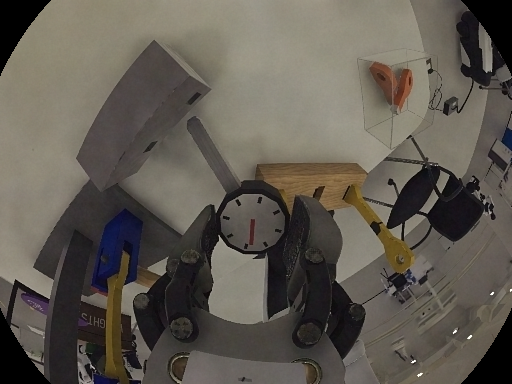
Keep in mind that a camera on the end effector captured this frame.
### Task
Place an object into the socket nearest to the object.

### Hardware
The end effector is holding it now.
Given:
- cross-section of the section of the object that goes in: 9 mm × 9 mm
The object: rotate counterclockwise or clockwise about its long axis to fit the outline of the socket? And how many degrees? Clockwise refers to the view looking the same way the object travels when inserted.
Hard to tell from this view: probably between 2 degrees clockwise and 29 degrees counterclockwise. A closer look or another angle would help.
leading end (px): (191, 118)

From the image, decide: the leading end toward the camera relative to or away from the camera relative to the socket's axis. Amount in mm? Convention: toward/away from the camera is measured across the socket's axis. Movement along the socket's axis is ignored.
away, 2 mm
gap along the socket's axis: 8 mm

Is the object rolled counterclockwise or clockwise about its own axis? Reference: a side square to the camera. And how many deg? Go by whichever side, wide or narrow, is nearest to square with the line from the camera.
Unclear from this view: somewhere between 0 degrees and 32 degrees counterclockwise. A closer look or another angle would help.
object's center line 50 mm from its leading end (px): (234, 188)

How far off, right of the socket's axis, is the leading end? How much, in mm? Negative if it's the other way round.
-9

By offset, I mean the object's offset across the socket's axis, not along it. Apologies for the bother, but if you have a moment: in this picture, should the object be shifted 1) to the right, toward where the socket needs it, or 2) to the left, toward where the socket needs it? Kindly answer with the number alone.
1

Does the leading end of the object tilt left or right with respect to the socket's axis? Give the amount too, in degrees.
right, 11 degrees

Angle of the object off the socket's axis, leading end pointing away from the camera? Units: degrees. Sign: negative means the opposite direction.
1

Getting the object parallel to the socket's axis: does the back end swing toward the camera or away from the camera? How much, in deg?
away, 1 degree
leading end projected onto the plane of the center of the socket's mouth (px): (183, 109)
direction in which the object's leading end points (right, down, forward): [-0.50, -0.83, -0.25]
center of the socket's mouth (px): (193, 98)
